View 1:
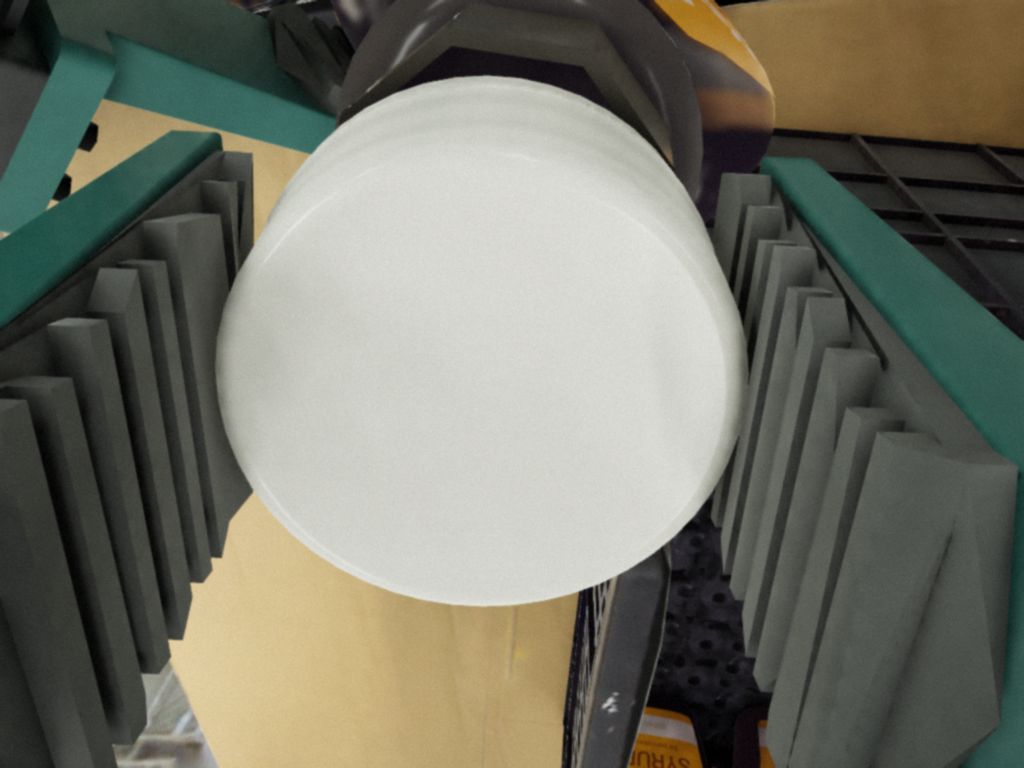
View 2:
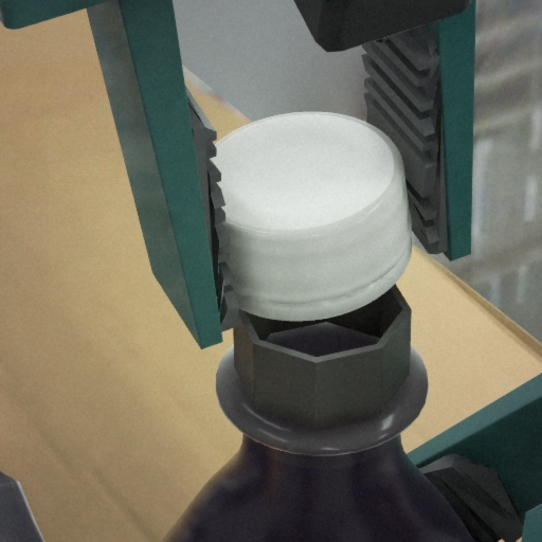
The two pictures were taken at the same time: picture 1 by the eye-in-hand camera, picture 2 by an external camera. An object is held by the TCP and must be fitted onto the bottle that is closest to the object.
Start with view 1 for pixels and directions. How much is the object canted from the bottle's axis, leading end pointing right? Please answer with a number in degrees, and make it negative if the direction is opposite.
-6

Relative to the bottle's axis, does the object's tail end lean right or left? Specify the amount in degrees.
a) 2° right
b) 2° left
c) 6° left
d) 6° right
d

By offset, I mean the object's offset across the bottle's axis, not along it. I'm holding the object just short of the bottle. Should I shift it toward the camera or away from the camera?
I should shift it toward the camera.

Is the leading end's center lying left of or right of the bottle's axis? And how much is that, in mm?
2 mm right

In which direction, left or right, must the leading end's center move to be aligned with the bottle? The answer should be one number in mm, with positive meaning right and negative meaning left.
-2
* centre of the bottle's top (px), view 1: [498, 209]
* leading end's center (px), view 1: [487, 298]
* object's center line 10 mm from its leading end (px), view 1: [485, 352]
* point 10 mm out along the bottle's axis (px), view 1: [483, 249]
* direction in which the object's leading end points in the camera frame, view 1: [0.00, -0.49, 0.87]
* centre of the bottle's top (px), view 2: [320, 305]
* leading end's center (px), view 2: [308, 254]
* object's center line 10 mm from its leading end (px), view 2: [302, 210]
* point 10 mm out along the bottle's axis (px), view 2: [321, 260]
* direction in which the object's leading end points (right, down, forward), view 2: [0.11, 0.77, 0.63]
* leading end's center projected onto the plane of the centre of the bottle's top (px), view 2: [307, 289]
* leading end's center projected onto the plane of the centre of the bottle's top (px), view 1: [499, 264]

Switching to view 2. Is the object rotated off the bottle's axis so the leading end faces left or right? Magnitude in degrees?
6° right
